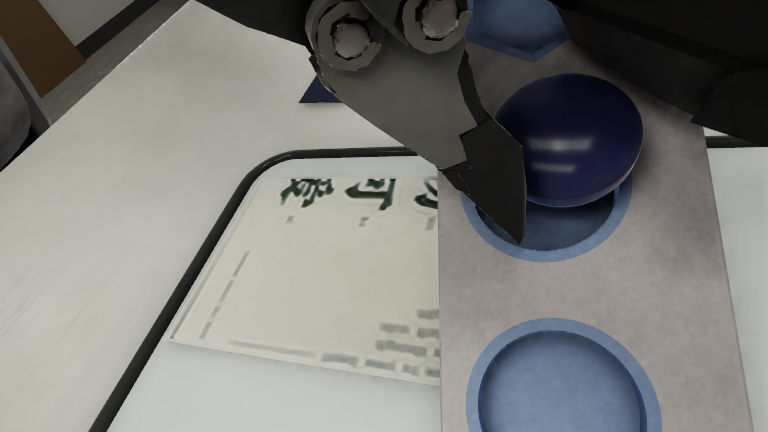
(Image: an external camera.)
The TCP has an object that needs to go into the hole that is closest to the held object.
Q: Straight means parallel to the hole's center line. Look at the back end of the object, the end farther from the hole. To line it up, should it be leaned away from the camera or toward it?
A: Toward it
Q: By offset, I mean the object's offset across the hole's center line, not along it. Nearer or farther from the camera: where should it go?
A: nearer
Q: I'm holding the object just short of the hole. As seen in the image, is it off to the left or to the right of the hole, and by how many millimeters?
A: To the right, 3.6 mm
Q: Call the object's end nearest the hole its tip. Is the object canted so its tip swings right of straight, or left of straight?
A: Right
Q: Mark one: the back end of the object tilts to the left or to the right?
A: left
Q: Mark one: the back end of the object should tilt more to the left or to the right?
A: right
